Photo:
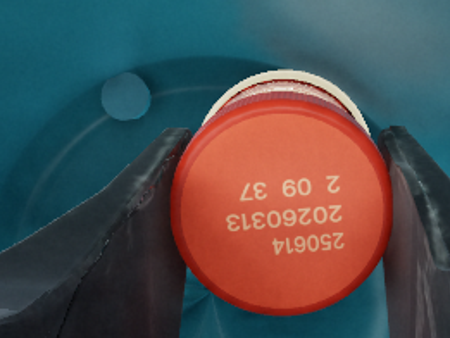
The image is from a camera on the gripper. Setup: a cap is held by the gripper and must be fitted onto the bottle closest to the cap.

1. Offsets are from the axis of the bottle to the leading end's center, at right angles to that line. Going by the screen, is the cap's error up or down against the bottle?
The error is down on the screen.

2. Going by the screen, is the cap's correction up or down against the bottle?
The correction is up on the screen.

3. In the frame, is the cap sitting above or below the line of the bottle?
Below

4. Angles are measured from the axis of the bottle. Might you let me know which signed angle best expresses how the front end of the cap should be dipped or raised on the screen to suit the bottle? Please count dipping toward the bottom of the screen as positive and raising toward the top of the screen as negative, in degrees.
+12°
